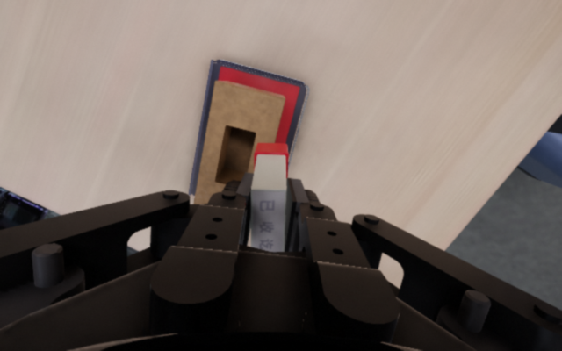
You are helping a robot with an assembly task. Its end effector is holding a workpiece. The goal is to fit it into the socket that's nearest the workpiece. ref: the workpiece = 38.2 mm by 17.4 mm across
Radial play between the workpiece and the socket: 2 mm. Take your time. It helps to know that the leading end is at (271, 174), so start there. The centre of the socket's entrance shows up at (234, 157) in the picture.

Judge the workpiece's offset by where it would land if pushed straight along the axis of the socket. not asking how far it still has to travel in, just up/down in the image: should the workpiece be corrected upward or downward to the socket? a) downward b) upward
b
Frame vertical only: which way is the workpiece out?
Toward the bottom
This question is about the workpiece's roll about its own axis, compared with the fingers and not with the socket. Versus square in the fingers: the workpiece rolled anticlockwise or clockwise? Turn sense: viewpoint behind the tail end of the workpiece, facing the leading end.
anticlockwise
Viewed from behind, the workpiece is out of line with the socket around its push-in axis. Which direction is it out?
Counterclockwise
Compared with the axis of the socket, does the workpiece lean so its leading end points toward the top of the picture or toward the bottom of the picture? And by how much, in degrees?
1° up
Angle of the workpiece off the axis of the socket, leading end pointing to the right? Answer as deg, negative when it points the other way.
0
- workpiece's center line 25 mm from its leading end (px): (270, 190)
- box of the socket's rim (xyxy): [214, 125, 256, 188]
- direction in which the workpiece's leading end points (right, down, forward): [-0.01, -0.33, 0.95]
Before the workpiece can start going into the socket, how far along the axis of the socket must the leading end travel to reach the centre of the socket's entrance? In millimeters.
Unclear at this size: about 24 to 46 mm. A closer look would settle it.
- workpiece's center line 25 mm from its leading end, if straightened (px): (270, 188)
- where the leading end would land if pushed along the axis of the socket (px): (272, 159)
